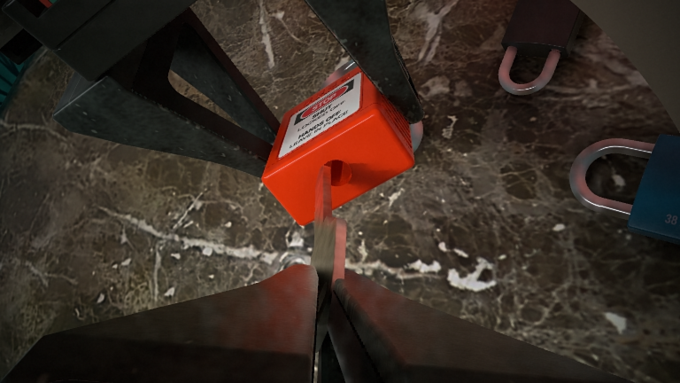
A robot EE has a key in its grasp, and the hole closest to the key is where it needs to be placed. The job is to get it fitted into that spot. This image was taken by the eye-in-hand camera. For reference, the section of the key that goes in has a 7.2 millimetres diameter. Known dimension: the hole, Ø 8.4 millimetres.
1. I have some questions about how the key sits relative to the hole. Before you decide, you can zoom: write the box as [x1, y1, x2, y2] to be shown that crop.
[270, 130, 390, 250]
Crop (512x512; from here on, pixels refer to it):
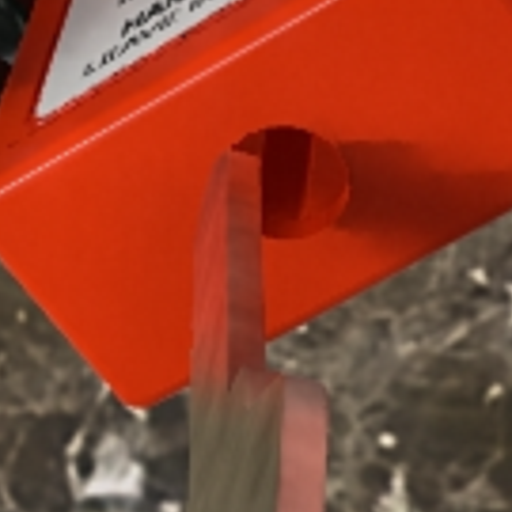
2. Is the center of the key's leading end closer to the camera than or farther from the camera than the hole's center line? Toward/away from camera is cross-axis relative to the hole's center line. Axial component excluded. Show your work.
Leading end at (226, 179), hole at (284, 183)
Gap along the axis ≈ 3.5 mm
Pushed straight in, it lands at (230, 152)
Its miss has a component of 23.4 px closer to the camera
Scale that way ≈ 13.71 px/mm
Offset = 23.4 / 13.71 = 1.7 mm
Answer: Closer
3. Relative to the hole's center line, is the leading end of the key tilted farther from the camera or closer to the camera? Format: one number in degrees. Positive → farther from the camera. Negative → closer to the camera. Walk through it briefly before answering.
If it were straight, the key would be seen about 30° from end-on
It's seen about 29° from end-on
Its tail end leans 30 - 29 = 1° closer to the camera, so its leading end points farther from the camera
Answer: +1
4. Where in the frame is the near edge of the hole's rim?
(292, 126)
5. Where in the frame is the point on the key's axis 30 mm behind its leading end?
(227, 467)
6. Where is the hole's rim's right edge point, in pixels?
(349, 192)
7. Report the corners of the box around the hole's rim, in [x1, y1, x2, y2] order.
[219, 125, 350, 239]
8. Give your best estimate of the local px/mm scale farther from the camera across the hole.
13.6
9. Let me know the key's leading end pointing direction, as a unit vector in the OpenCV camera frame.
[-0.03, -0.52, 0.86]
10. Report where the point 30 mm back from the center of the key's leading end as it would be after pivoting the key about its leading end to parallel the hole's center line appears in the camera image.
(179, 470)
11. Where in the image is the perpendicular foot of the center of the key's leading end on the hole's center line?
(281, 211)
